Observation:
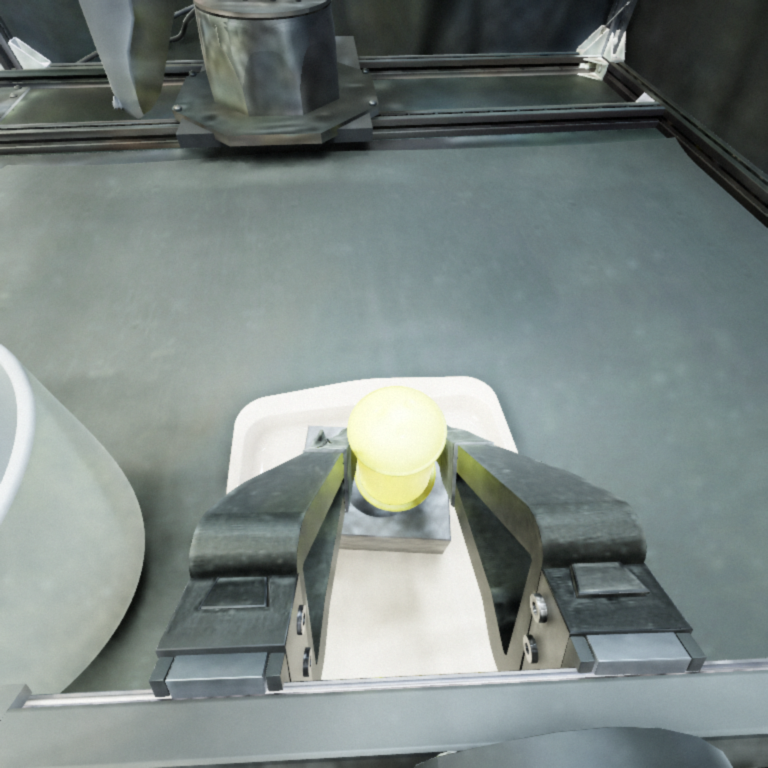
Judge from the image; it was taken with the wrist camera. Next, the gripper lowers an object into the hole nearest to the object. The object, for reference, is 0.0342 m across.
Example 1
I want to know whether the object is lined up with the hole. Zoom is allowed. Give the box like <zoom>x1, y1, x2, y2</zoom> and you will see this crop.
<zoom>320, 410, 520, 610</zoom>
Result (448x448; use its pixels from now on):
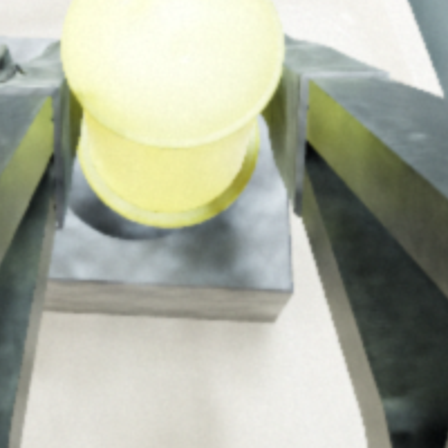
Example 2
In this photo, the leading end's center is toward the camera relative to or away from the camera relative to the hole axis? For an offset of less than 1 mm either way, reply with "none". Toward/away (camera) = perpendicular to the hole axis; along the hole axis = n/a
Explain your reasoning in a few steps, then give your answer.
Leading end at (167, 136), hole at (137, 152)
Gap along the axis ≈ 14.2 mm
Pushed straight in, it lands at (164, 163)
Its miss has a component of 8.7 px toward the camera
Scale that way ≈ 4.77 px/mm
Offset = 8.7 / 4.77 = 1.8 mm
Final answer: toward
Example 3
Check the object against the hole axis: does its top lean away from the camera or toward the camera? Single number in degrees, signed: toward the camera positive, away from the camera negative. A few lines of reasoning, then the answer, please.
Leading end at (167, 136)
30 mm back along its center line: (171, 70)
If it were straight, that would be at (175, 64)
The difference has a component of 6.7 px toward the camera
At about 5.66 px/mm, that's 6.7 / 5.66 = 1.2 mm
Its top leans asin(1.2 / 30) = 2° that way, so its leading end points away from the camera
Final answer: 2
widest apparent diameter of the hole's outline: 173 px
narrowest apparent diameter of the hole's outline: 166 px
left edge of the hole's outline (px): (51, 146)
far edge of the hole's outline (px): (143, 74)
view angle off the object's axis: 20°
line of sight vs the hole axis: 21°
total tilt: 3°
